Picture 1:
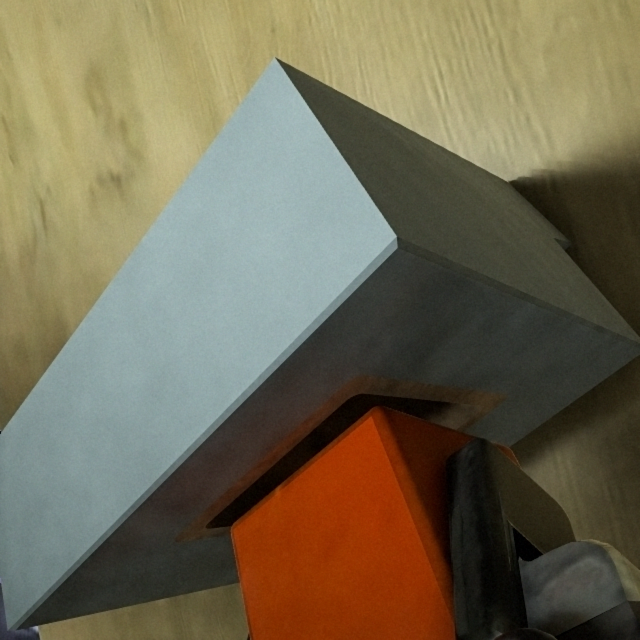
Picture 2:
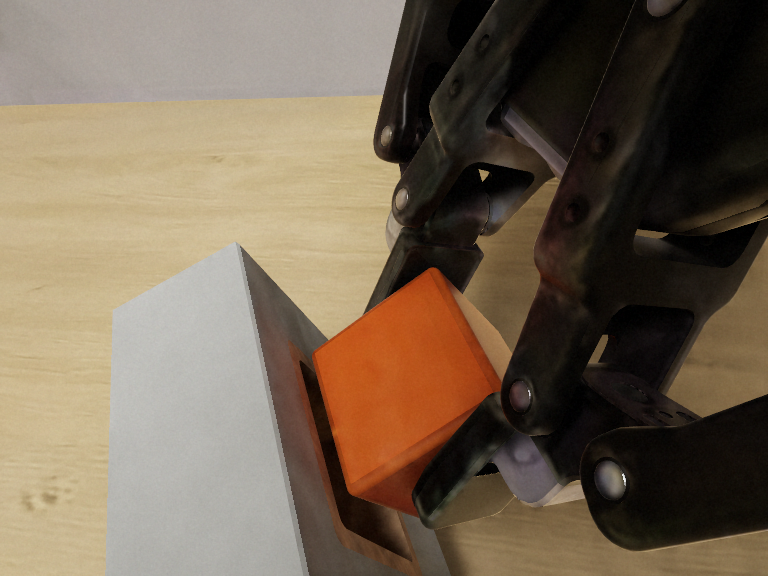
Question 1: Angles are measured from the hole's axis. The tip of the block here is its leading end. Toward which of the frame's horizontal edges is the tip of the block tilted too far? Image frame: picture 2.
Toward the bottom edge
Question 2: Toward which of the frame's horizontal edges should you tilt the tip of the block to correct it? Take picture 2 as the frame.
Toward the top edge
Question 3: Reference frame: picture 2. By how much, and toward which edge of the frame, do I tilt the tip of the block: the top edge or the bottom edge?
5° toward the top edge
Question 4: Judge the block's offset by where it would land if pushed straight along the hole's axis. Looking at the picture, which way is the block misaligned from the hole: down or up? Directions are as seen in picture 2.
Up
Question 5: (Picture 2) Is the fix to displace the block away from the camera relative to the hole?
No
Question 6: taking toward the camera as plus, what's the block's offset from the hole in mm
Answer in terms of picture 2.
-1 mm
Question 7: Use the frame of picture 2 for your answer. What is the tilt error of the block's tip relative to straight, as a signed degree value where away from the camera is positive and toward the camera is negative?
+10°
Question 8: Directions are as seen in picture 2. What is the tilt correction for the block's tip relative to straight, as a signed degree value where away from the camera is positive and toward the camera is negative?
-10°
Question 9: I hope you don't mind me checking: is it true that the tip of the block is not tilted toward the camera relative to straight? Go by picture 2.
Yes
